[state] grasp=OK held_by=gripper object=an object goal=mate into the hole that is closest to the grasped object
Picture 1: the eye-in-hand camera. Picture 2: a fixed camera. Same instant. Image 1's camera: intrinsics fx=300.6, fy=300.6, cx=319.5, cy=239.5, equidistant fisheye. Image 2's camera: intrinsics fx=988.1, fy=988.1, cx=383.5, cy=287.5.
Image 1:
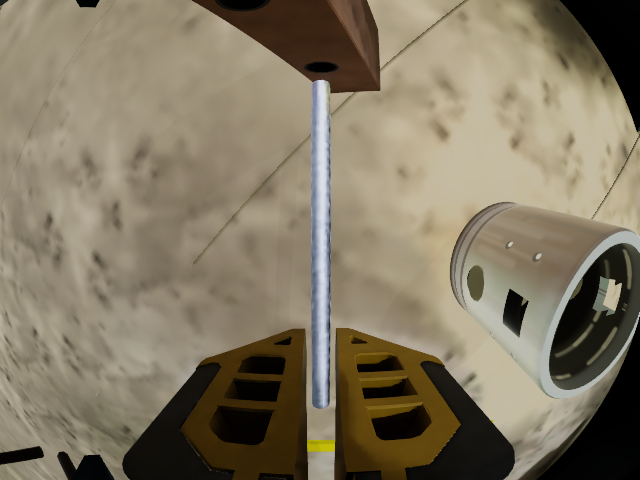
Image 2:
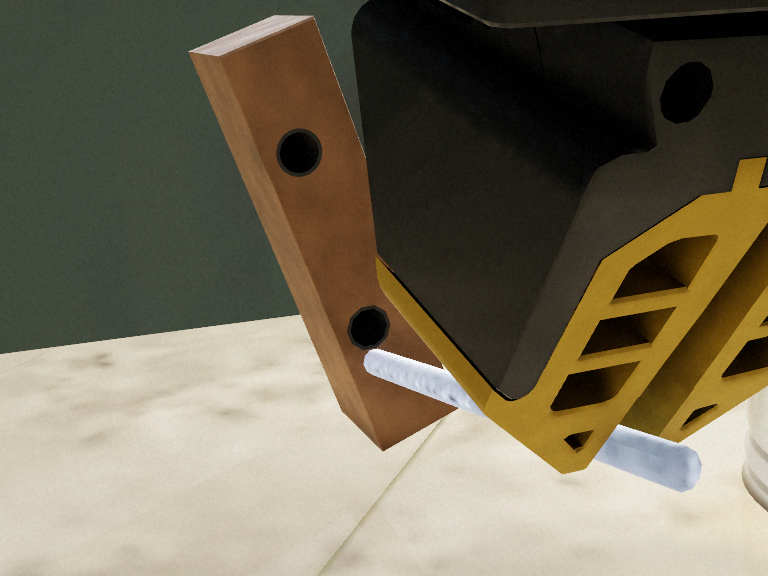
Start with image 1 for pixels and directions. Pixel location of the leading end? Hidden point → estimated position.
[320, 83]

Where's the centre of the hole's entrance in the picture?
[321, 67]

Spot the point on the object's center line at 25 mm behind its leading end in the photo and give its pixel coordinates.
[321, 151]

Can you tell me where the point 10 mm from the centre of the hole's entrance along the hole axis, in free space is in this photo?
[321, 96]

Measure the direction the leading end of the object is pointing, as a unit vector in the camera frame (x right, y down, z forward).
[0.00, -1.00, -0.03]

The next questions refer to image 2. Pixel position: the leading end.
[374, 361]

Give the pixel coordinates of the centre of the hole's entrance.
[368, 327]

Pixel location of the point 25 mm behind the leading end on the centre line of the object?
[418, 376]

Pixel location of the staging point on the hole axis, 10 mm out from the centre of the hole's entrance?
[385, 339]

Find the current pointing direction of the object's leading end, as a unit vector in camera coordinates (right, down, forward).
[-0.38, -0.06, 0.92]

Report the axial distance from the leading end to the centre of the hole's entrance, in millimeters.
3.1 mm

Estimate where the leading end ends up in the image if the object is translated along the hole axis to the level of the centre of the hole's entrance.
[369, 357]

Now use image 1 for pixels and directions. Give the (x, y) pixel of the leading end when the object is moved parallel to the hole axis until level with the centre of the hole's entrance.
[320, 74]

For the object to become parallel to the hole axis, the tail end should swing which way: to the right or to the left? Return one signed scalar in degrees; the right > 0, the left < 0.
0

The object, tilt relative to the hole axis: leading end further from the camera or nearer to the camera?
Further

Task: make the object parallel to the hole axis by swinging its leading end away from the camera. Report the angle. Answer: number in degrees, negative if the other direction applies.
-11

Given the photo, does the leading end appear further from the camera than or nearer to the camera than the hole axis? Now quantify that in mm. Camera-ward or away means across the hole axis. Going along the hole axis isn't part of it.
Further, 7.6 mm

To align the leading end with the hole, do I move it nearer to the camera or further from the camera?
Nearer
